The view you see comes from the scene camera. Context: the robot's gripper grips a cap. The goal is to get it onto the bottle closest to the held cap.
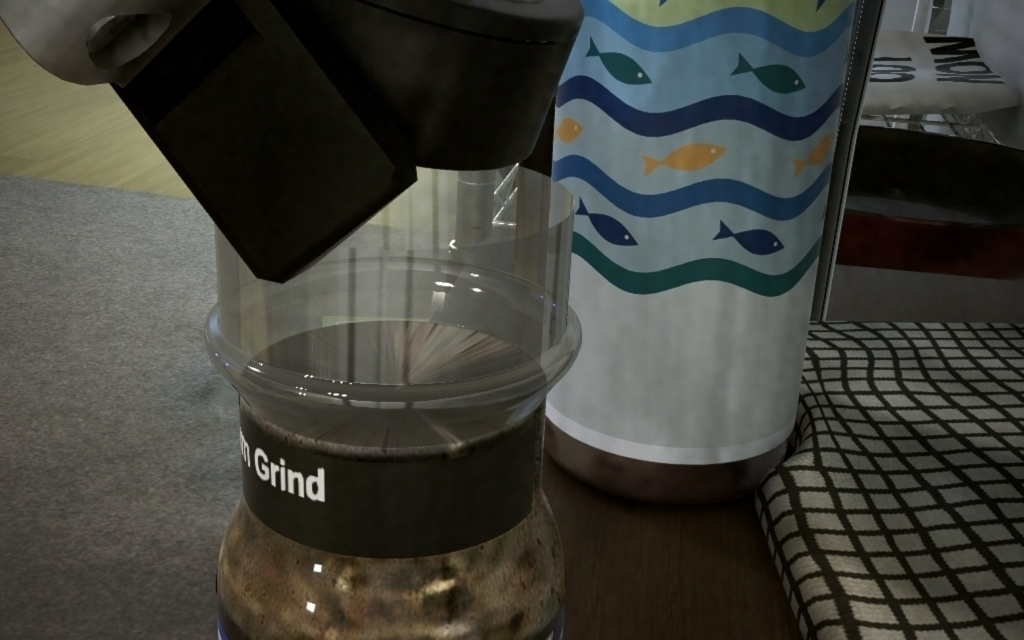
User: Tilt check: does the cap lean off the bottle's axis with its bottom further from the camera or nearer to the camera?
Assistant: further

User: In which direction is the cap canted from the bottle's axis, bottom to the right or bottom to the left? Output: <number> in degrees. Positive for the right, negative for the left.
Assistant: -17

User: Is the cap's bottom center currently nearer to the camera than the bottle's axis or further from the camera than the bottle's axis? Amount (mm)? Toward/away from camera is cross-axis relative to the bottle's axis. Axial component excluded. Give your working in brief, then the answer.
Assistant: Bottom at [345, 77], bottle at [395, 313]
Gap along the axis ≈ 32.3 mm
Pushed straight on, it lands at [347, 309]
Its miss has a component of 3.6 px further from the camera
Scale that way ≈ 2.63 px/mm
Offset = 3.6 / 2.63 = 1.4 mm
Answer: further, 1.4 mm

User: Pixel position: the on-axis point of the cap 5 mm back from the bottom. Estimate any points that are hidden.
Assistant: [357, 40]

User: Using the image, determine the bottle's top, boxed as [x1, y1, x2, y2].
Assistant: [203, 253, 581, 392]

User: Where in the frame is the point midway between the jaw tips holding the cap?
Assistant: [454, 190]
